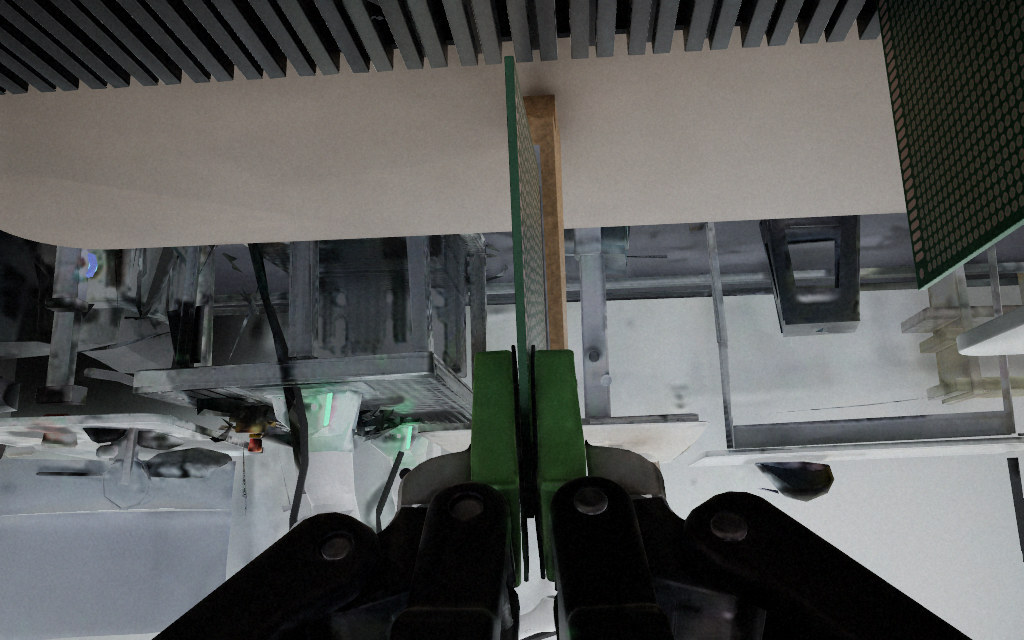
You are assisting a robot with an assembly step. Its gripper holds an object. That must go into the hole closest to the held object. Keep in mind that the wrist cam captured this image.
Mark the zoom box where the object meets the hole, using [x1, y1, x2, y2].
[220, 0, 750, 530]
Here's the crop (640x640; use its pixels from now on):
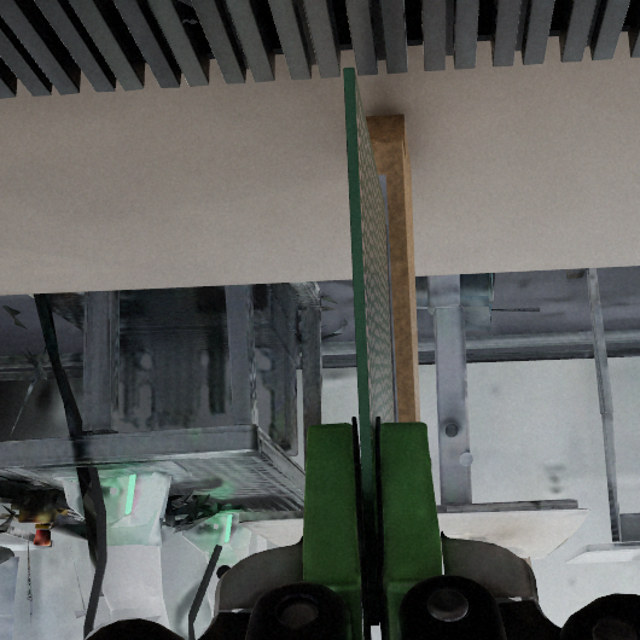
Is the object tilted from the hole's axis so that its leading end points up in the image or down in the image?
Down
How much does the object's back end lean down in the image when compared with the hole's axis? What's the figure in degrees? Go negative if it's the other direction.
-3
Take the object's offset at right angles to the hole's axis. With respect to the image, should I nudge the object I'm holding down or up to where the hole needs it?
down
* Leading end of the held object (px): (388, 356)
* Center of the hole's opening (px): (386, 369)
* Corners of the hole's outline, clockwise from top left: (370, 214), (385, 213), (401, 521), (386, 522)
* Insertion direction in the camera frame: [0.07, -0.08, 0.99]
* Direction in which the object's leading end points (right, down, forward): [0.07, -0.02, 1.00]
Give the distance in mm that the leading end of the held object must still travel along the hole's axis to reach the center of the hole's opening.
Unclear when looking along the axis: roughly 0 to 27 mm. A look from the side would settle it.
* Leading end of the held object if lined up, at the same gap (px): (385, 370)
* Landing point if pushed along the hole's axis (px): (389, 355)
